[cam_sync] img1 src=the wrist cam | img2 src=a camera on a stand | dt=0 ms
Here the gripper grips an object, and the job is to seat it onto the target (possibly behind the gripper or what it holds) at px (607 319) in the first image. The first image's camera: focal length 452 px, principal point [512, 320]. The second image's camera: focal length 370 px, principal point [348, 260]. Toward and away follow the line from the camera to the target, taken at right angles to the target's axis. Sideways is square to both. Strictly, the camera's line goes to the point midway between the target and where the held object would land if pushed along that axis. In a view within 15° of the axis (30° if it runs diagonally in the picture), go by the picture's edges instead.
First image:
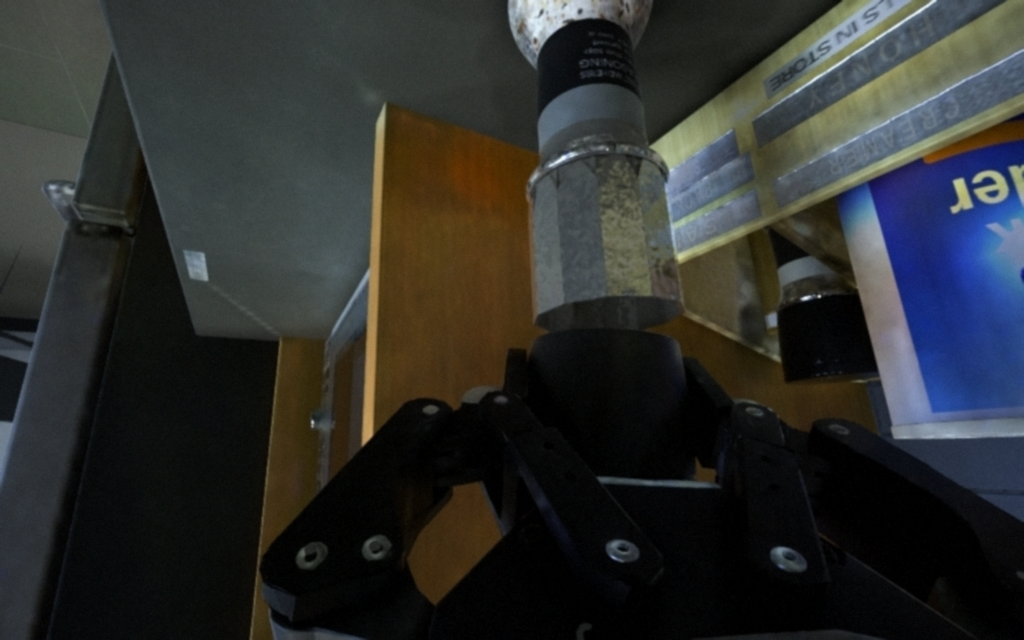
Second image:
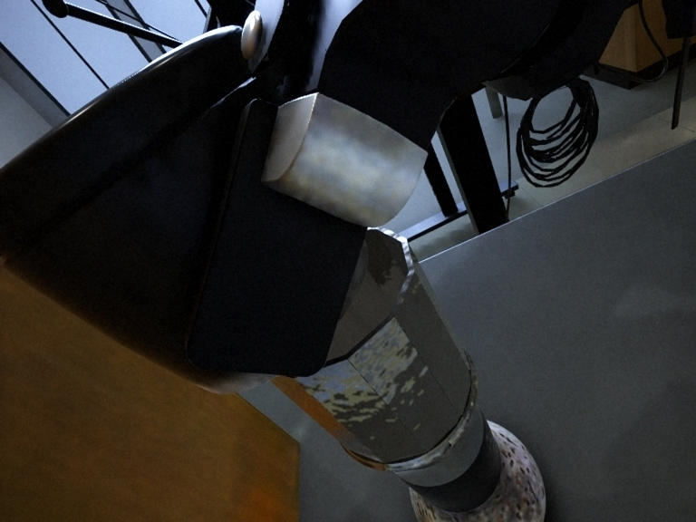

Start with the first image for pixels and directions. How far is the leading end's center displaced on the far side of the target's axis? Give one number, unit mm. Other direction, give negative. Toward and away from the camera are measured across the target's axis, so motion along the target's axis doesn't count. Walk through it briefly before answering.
The first image: leading end at [602, 344], target at [607, 319]
The second image: leading end at [280, 300], target at [323, 289]
Let g be the gap along the axis, d the offset away from the first image's camera, and s the offset to the right in the first image
s ≈ -2.4 mm
In the first image it looks 8.5 mm out along the axis: 0.97 g + 0.26 d = 8.5
In the second image it looks -10.0 mm across the axis (right is positive): -0.94 d + 0.35 s = -10.0
Solving: g = 6.2 mm, d = 9.7 mm
So: 9.7
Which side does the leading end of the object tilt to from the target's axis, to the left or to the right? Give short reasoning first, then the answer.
Leading end at [602, 344]
30 mm back along its center line: [603, 430]
If it were straight, that would be at [611, 430]
The difference has a component of 8.4 px to the left
At about 3.01 px/mm, that's 8.4 / 3.01 = 2.8 mm
Its back end leans asin(2.8 / 30) = 5° that way, so its leading end points to the right
So: Right
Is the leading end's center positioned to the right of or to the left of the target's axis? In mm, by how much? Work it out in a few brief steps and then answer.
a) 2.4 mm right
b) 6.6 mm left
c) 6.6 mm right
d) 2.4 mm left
Leading end at [602, 344], target at [607, 319]
Gap along the axis ≈ 6.2 mm
Pushed straight on, it lands at [601, 327]
Its miss has a component of 7.1 px to the left
Scale that way ≈ 2.93 px/mm
Offset = 7.1 / 2.93 = 2.4 mm
So: d
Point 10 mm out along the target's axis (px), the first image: [610, 348]
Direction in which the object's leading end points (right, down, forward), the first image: [0.05, -0.97, 0.25]
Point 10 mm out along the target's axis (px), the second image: [303, 263]
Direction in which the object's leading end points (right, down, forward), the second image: [0.53, 0.70, 0.49]
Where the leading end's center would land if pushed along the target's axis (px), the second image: [293, 315]
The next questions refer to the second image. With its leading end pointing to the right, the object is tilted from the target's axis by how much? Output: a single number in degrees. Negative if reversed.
2
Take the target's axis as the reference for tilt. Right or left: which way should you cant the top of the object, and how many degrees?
Right, 2 degrees
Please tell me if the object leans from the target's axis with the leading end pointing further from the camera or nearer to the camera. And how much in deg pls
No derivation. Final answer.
5 degrees nearer
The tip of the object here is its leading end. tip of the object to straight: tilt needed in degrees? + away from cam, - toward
+5°
